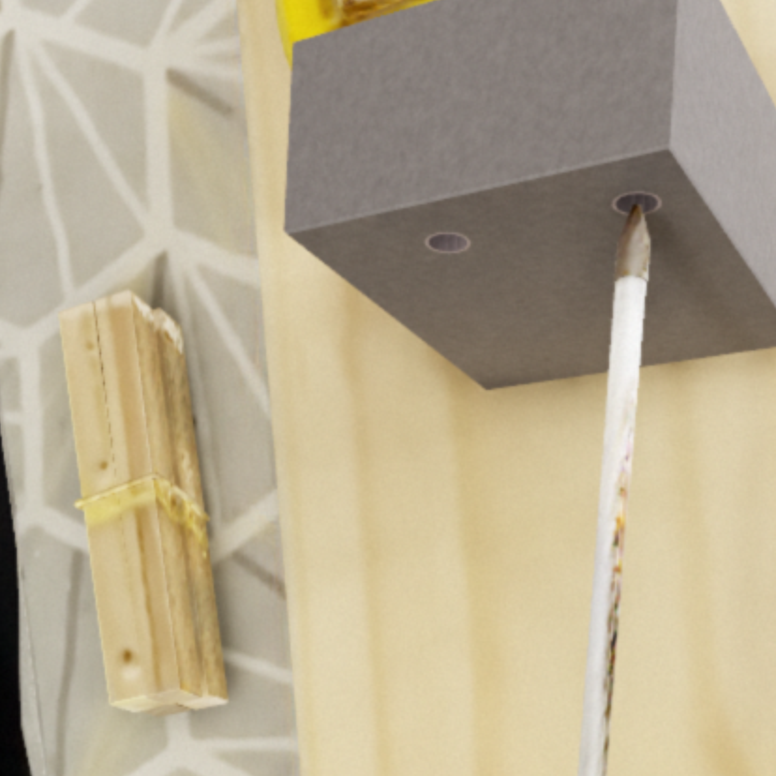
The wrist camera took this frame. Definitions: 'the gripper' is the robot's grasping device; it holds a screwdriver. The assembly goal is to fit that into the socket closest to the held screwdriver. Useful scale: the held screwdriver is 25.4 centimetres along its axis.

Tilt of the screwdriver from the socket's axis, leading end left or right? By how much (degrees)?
0°
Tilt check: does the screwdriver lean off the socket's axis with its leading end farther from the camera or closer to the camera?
farther
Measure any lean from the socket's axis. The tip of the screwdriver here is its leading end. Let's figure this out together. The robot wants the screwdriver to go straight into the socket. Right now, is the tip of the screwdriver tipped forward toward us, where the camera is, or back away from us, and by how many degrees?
Back away from us, 3 degrees.
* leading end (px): (636, 206)
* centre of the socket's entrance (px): (636, 203)
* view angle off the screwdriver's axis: 61°
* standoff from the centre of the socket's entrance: 0.0007 m
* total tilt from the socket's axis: 3°
